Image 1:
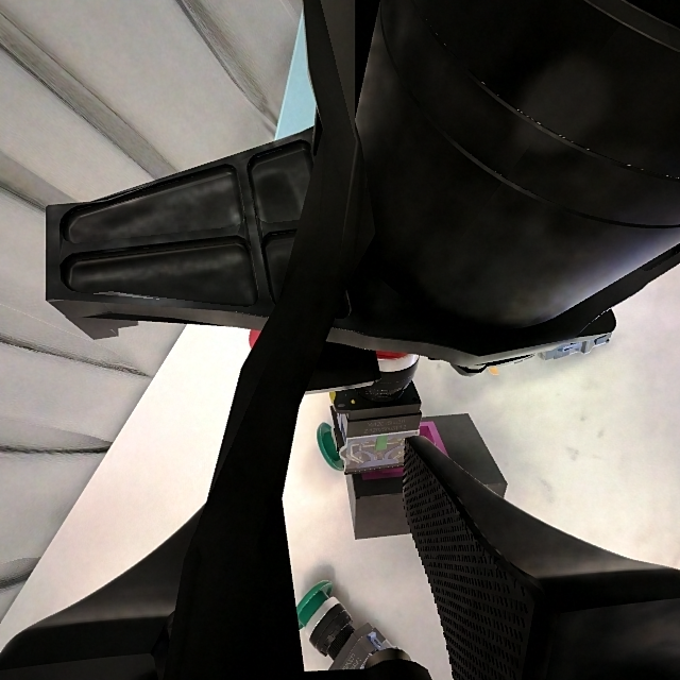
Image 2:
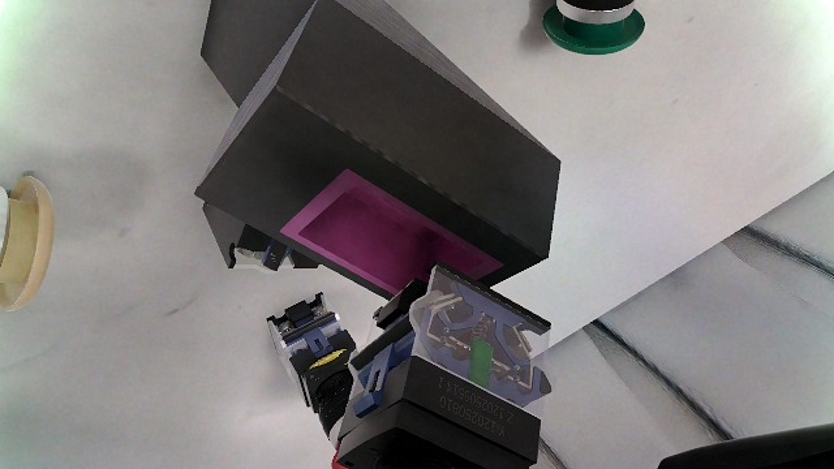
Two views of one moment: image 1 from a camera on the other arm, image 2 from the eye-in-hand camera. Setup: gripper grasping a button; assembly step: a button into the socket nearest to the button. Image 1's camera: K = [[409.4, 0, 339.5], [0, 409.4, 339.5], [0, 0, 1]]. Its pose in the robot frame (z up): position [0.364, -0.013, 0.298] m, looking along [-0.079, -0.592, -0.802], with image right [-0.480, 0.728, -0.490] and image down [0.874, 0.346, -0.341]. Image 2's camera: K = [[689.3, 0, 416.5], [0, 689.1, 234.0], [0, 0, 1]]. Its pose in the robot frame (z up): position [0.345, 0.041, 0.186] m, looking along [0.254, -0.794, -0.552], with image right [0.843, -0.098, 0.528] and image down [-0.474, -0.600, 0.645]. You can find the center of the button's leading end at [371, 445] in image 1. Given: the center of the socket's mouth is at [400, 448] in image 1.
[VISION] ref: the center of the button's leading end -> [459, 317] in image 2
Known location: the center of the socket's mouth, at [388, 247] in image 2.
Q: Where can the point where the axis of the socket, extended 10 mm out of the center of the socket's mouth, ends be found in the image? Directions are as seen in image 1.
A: [401, 434]
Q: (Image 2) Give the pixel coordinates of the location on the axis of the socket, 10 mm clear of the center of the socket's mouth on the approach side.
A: [378, 280]
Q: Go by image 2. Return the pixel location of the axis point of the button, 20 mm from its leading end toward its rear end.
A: [445, 391]
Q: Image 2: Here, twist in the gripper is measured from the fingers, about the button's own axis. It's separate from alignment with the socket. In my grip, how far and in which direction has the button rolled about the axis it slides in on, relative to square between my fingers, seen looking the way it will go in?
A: 5° clockwise
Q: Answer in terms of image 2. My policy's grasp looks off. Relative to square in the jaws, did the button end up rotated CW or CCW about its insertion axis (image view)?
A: CW
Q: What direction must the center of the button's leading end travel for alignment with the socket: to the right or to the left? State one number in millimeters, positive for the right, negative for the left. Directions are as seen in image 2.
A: -21.1
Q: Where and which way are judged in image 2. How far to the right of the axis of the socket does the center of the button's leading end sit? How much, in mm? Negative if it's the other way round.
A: 21.1
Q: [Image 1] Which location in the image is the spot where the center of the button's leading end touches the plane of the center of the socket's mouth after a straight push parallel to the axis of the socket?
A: [370, 467]
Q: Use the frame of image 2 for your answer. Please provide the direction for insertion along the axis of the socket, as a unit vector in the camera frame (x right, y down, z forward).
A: [0.22, -0.79, 0.57]
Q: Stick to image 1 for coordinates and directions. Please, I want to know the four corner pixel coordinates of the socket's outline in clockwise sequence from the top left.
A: [360, 431], [427, 425], [445, 467], [369, 474]
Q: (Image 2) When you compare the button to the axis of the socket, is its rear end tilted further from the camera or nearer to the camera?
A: Nearer
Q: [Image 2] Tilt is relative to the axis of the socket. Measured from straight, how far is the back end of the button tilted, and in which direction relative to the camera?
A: 6°, toward the camera
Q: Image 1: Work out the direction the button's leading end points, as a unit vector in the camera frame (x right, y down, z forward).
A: [-0.04, 0.81, 0.59]
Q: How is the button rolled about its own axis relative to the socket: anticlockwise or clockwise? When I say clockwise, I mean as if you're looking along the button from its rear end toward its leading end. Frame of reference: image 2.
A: Anticlockwise
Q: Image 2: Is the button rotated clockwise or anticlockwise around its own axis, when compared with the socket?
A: Anticlockwise
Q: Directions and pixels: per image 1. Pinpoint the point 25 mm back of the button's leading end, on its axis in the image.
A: [375, 409]
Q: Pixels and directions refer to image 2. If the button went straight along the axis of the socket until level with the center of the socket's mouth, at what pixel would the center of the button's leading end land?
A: [470, 266]
